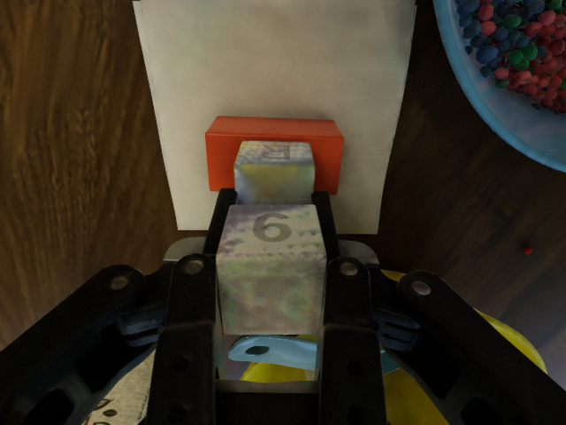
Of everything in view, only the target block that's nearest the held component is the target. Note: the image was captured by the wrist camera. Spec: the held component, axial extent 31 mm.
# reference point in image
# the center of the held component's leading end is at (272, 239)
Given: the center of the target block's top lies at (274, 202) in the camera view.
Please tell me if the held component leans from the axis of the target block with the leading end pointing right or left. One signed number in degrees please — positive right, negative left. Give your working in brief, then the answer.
Leading end at (272, 239)
30 mm back along its center line: (271, 298)
If it were straight, that would be at (270, 299)
The difference has a component of 0.8 px right
At about 3.53 px/mm, that's 0.8 / 3.53 = 0.2 mm
Its back end leans asin(0.2 / 30) = 0° that way
So: 0
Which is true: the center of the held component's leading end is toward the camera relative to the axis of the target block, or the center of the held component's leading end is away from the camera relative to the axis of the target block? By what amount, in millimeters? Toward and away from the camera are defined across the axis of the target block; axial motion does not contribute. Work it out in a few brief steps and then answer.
Leading end at (272, 239), target block at (274, 202)
Gap along the axis ≈ 11.5 mm
Pushed straight on, it lands at (273, 223)
Its miss has a component of 21.3 px away from the camera
Scale that way ≈ 2.27 px/mm
Offset = 21.3 / 2.27 = 9.4 mm
So: away, 9.4 mm
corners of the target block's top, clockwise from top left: (233, 164), (316, 166), (310, 235), (236, 234)
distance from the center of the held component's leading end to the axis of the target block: 9.4 mm
